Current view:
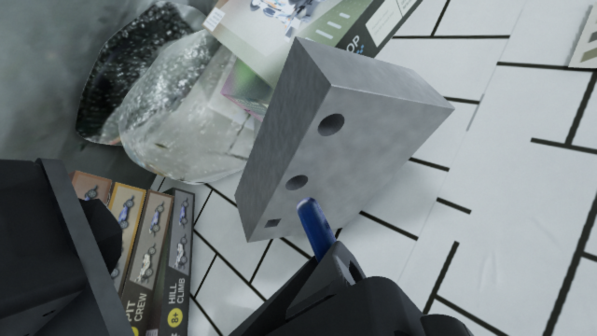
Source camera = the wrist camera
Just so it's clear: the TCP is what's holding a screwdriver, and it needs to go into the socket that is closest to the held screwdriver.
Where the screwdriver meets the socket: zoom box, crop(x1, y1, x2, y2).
crop(240, 150, 350, 260)
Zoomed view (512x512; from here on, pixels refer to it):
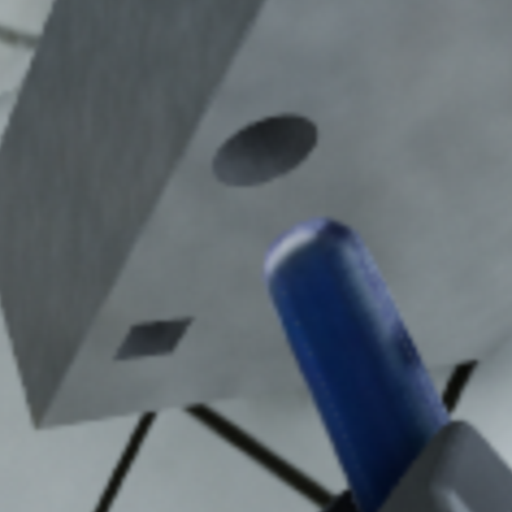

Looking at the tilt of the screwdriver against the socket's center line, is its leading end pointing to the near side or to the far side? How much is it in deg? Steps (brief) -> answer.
Leading end at (301, 235)
30 mm back along its center line: (391, 434)
If it were straight, that would be at (392, 435)
The difference has a component of 1.6 px to the near side
At about 2.7 px/mm, that's 1.6 / 2.7 = 0.6 mm
Its tail end leans asin(0.6 / 30) = 1° that way, so its leading end points to the far side
Answer: 1° to the far side
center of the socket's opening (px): (265, 151)
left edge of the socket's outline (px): (213, 175)
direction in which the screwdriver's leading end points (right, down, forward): [-0.35, -0.73, 0.58]
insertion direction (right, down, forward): [-0.35, -0.74, 0.57]
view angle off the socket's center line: 58°
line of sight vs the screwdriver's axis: 61°
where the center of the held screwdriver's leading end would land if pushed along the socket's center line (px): (260, 145)
